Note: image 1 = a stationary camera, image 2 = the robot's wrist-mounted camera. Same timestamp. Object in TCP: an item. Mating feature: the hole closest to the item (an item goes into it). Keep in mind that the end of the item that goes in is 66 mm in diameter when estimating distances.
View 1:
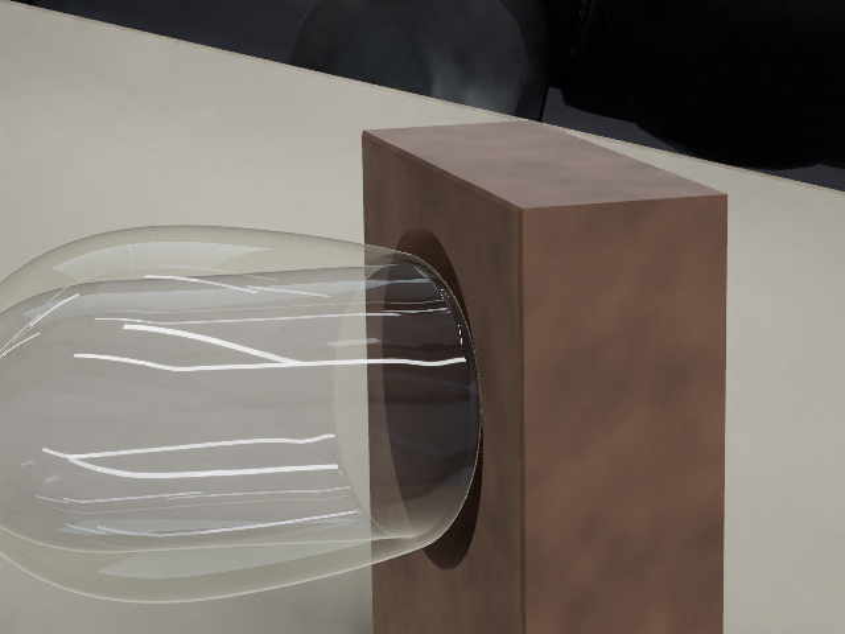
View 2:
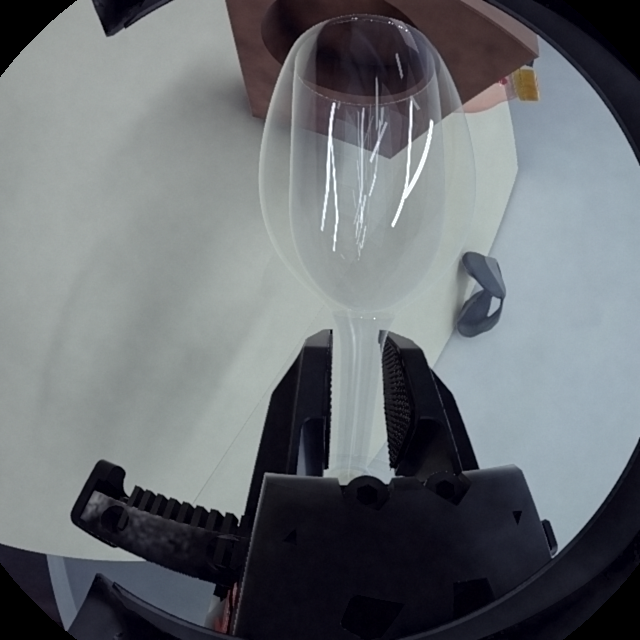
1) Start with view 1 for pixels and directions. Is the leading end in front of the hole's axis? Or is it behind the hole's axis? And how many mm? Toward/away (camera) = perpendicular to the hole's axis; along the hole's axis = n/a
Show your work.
View 1: leading end at (403, 400), hole at (429, 397)
View 2: leading end at (365, 67), hole at (342, 49)
Let g be the gap along the axis, d the offset away from view 1's camera, and s the offset downward in view 1
s ≈ 0.1 mm
In view 1 it looks 5.0 mm out along the axis: 0.96 g + 0.28 d = 5.0
In view 2 it looks 10.8 mm across the axis (right is positive): -0.95 d + 0.32 s = 10.8
Solving: g = 8.5 mm, d = -11.3 mm
Answer: 11.3 mm in front
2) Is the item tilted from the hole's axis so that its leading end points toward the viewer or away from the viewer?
away
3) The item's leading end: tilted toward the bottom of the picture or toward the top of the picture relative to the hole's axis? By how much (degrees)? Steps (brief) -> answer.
Leading end at (403, 400)
50 mm back along its center line: (170, 414)
If it were straight, that would be at (150, 423)
The difference has a component of 7.8 px toward the top of the picture
At about 5.35 px/mm, that's 7.8 / 5.35 = 1.5 mm
Its rear end leans asin(1.5 / 50) = 2° that way, so its leading end points toward the bottom of the picture
Answer: 2 deg down
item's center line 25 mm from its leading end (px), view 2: (366, 114)
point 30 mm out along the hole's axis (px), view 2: (320, 100)
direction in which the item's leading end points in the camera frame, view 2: [0.04, -0.99, -0.15]
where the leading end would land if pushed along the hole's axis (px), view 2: (370, 54)
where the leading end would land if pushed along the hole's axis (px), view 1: (445, 396)
